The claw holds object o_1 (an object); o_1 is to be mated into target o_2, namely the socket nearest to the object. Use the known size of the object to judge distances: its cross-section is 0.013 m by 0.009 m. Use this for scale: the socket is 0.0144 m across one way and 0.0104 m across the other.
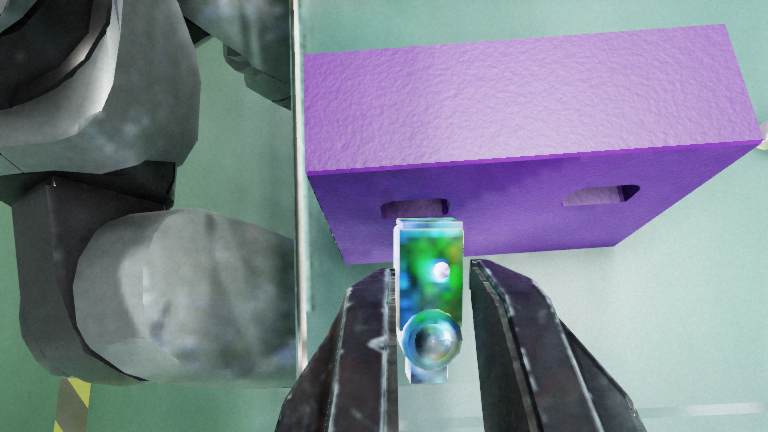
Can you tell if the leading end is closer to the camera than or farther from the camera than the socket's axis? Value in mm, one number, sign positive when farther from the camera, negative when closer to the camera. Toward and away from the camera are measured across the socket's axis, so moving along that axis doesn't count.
-4.1

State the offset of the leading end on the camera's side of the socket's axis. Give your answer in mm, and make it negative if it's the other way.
4.1

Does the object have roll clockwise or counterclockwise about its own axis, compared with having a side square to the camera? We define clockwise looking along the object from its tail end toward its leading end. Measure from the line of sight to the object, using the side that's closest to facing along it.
clockwise

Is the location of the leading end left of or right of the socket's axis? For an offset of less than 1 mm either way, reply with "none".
right

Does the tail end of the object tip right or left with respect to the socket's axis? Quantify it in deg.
left, 5 degrees

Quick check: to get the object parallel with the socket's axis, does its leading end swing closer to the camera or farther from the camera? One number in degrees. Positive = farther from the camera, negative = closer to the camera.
24

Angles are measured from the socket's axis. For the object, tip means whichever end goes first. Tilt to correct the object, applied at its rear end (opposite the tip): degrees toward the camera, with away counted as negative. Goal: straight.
24°

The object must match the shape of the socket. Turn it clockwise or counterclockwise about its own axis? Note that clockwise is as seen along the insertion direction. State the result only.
counterclockwise

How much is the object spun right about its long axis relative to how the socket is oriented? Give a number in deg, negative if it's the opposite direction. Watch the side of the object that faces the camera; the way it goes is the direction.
8

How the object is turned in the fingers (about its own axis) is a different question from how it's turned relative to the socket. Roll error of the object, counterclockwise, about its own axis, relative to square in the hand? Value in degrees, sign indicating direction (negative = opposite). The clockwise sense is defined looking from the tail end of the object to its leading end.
-8
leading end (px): [428, 219]
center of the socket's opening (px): [414, 208]
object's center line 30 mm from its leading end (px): [427, 367]
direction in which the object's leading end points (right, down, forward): [0.00, -1.00, -0.10]
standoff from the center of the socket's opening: 4.0 mm
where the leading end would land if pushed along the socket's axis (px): [426, 200]
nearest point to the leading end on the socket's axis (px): [416, 227]
